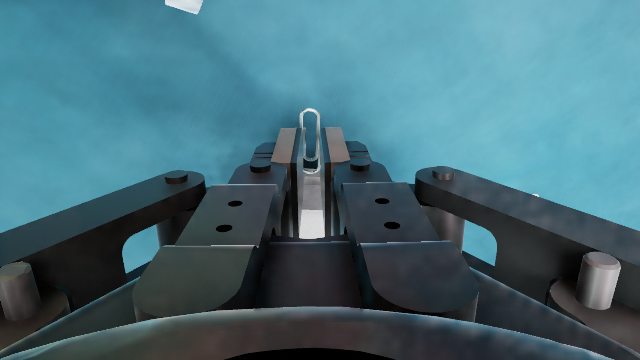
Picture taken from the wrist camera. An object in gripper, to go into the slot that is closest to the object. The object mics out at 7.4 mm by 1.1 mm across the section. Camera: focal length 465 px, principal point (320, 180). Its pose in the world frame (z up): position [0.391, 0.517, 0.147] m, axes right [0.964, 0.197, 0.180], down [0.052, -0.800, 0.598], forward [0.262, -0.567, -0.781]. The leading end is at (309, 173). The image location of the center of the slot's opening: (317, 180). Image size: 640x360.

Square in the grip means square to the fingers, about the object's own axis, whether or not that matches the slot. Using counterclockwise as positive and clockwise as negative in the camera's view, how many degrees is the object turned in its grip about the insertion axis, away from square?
-6°

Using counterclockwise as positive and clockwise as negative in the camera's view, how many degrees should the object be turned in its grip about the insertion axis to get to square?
+6°

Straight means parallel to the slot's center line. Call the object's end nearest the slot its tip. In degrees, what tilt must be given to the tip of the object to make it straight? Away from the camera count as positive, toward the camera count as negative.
+4°

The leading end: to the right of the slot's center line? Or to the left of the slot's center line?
Left

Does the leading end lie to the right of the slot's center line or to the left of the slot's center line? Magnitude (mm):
Left, 3.7 mm

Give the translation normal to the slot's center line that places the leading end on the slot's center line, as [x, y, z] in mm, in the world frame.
[3.7, -0.2, 0.7]

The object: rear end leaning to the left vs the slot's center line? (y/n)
Yes

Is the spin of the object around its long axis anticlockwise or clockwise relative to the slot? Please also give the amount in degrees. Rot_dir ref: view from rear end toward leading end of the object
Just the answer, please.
Clockwise, 14°

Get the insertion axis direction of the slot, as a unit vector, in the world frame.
[0.00, -0.96, -0.29]

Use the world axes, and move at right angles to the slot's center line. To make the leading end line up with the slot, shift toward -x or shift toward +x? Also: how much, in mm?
+x, 3.7 mm
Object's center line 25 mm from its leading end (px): (311, 116)
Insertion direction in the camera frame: [-0.24, 0.59, 0.77]
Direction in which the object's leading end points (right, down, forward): [-0.04, 0.71, 0.71]
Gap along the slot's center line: 3.0 mm
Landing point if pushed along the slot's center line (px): (307, 178)
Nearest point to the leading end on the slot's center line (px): (320, 175)
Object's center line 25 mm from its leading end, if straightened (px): (327, 124)
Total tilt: 14°
